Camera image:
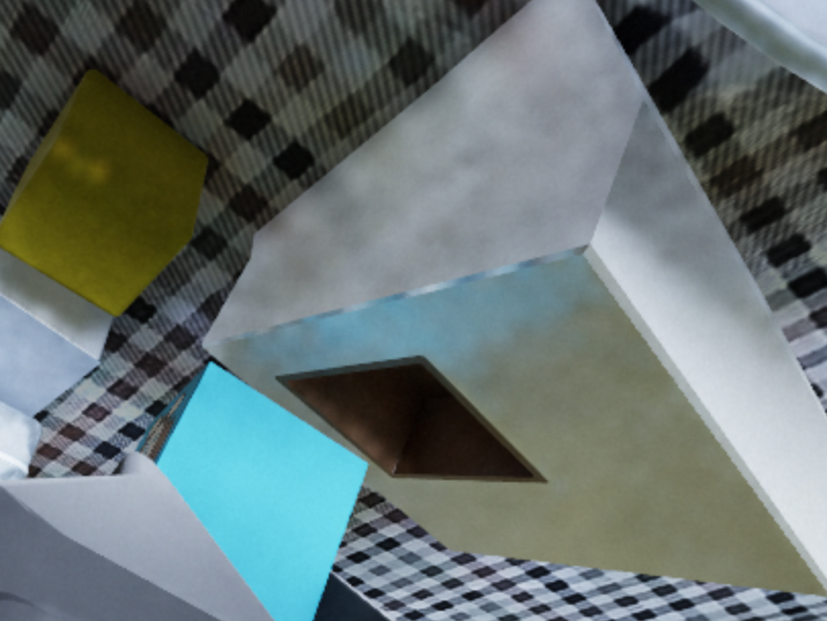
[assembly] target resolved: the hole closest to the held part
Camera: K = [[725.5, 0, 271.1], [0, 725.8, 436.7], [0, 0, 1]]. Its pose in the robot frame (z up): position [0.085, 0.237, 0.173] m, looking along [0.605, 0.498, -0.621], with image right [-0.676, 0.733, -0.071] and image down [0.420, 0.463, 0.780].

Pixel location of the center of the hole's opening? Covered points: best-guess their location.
(405, 427)
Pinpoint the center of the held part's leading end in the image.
(251, 441)
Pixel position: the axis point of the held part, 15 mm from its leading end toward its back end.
(218, 512)
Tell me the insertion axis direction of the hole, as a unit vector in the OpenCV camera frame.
[0.42, -0.84, 0.34]
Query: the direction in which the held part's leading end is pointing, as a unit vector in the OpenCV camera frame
[0.37, -0.80, 0.48]
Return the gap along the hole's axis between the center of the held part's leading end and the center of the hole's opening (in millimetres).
16.7 mm
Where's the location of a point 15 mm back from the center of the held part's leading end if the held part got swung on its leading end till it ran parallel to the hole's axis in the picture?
(214, 514)
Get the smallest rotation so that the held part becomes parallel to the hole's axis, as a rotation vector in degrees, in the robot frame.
[-2, 8, 2]
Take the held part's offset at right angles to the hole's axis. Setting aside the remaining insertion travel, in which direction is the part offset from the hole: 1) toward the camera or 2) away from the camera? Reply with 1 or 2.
1
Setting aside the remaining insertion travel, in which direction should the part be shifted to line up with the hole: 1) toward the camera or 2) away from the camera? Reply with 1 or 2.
2
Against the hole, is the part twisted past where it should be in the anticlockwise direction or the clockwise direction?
anticlockwise
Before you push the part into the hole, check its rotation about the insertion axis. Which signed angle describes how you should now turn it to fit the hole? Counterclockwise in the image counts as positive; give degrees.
-17°
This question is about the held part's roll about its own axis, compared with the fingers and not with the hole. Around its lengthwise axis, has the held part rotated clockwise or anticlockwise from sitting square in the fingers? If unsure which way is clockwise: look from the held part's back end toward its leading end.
Anticlockwise
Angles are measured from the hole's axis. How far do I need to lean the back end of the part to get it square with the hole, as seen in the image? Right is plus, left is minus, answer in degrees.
-2°
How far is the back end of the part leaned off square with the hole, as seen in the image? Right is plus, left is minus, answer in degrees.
2°
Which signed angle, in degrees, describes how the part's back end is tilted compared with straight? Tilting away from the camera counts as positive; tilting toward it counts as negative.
-9°
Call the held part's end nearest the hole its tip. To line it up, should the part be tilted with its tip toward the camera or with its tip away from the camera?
Tilt it 9° with its tip toward the camera.
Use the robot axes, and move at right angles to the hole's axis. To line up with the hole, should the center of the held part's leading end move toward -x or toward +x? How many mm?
-x, 9.6 mm
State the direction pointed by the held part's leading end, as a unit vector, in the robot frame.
[-0.29, 0.14, -0.95]
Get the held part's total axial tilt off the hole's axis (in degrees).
9°
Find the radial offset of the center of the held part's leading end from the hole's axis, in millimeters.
24.7 mm
